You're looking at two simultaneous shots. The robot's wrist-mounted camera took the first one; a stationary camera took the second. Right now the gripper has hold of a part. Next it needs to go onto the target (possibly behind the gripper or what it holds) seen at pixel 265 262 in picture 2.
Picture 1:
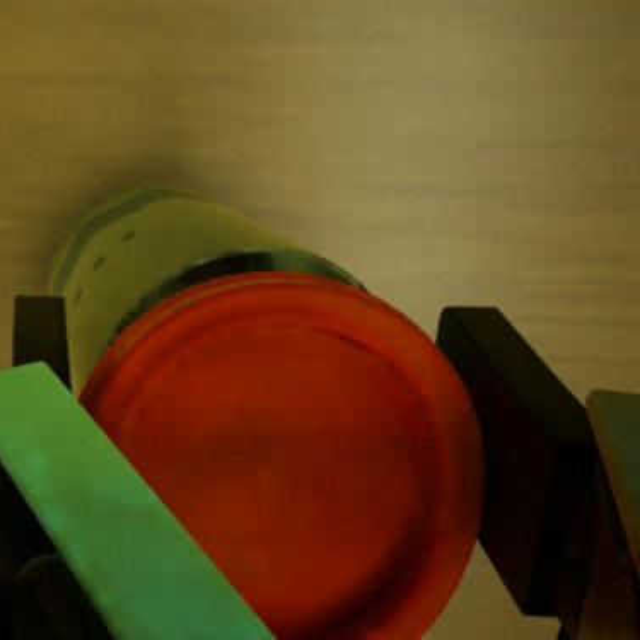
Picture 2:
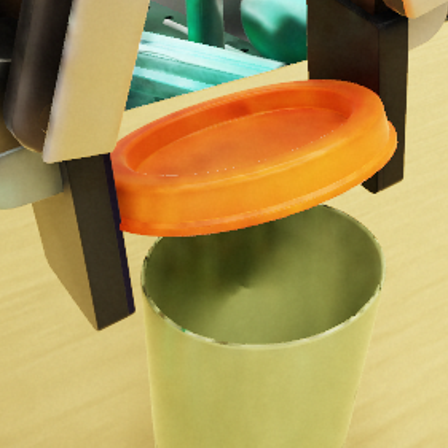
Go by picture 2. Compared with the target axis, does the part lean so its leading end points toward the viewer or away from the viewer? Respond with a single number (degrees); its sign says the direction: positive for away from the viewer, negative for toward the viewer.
-11

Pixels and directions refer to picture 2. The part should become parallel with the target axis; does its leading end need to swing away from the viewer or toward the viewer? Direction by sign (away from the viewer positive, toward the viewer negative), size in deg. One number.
11

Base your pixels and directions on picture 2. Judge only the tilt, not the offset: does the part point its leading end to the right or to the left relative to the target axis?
Right

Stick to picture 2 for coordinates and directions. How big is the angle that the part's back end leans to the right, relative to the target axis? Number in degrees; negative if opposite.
-12

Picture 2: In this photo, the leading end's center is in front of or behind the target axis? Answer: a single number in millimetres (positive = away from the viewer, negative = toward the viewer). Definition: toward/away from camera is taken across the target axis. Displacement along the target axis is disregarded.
-2.7

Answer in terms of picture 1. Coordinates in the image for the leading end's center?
(268, 480)

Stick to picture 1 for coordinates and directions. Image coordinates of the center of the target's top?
(245, 401)

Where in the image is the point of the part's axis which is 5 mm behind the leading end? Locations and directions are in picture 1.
(277, 488)

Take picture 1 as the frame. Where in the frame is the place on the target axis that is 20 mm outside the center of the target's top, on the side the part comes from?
(289, 464)

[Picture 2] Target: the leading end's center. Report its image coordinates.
(251, 167)

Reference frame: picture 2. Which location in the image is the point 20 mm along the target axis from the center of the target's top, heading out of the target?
(263, 166)

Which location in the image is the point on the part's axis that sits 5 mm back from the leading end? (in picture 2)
(245, 140)

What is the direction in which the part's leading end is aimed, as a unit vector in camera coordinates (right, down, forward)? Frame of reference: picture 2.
[0.20, 0.95, 0.24]

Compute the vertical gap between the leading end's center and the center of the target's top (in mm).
21.5 mm

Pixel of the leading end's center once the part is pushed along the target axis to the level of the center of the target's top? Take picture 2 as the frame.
(254, 271)

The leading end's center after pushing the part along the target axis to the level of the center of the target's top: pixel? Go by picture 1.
(223, 410)

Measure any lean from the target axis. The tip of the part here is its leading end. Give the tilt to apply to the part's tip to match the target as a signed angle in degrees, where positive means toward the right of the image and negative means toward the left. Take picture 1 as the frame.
-4°

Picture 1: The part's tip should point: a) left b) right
a

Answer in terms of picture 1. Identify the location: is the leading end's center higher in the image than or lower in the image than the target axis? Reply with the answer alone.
Lower

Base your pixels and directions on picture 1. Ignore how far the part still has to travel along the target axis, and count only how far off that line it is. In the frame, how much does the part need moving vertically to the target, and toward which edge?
1.3 mm, toward the top edge
